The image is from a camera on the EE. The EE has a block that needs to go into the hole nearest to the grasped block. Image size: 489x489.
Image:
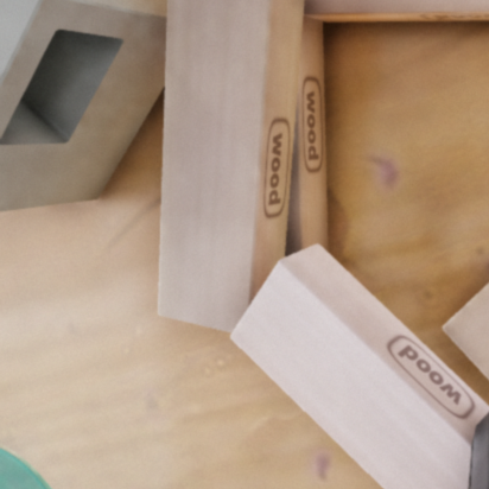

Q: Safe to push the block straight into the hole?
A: Not yet. Twist the block 9° clockwise, as seen from its tail end. Then slide it straight in.
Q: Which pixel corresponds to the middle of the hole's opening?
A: (62, 90)
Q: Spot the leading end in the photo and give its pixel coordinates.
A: (273, 289)
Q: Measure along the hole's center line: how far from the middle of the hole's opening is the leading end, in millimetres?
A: 64.1 mm
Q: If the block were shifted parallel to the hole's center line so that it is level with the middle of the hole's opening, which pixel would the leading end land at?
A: (62, 92)
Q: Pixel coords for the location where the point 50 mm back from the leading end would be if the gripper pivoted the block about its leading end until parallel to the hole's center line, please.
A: (444, 449)
